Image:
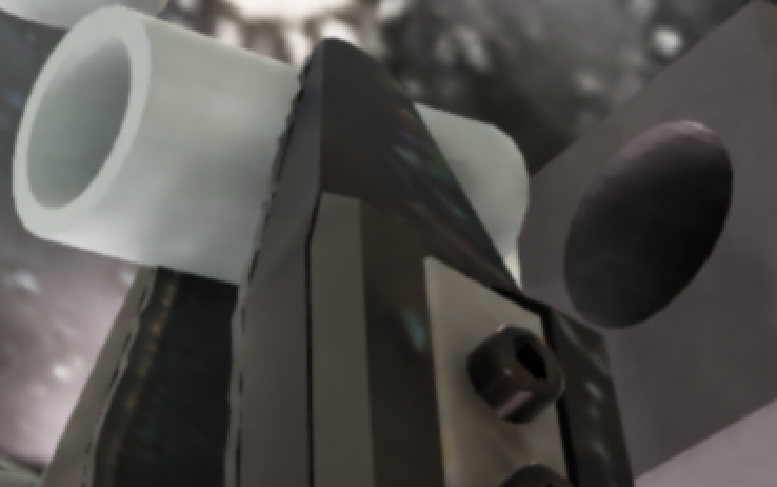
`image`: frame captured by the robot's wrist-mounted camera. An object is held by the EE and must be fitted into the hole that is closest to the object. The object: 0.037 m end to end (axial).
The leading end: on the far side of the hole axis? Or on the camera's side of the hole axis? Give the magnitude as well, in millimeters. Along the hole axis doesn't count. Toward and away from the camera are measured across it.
2.4 mm to the far side

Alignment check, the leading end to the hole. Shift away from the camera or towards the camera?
Towards

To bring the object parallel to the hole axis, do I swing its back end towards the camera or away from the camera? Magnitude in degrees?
12 degrees away

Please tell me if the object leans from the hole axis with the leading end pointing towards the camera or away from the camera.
Away

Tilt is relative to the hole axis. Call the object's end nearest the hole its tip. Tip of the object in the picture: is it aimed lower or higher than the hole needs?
higher

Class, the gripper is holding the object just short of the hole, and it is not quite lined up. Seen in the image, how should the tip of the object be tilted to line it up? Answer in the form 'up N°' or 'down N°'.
down 2°
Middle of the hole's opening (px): (643, 223)
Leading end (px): (439, 219)
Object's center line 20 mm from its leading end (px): (259, 168)
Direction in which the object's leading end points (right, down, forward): [0.72, 0.26, 0.64]
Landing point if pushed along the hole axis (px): (609, 275)
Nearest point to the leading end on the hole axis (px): (472, 163)
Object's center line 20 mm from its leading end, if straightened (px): (237, 152)
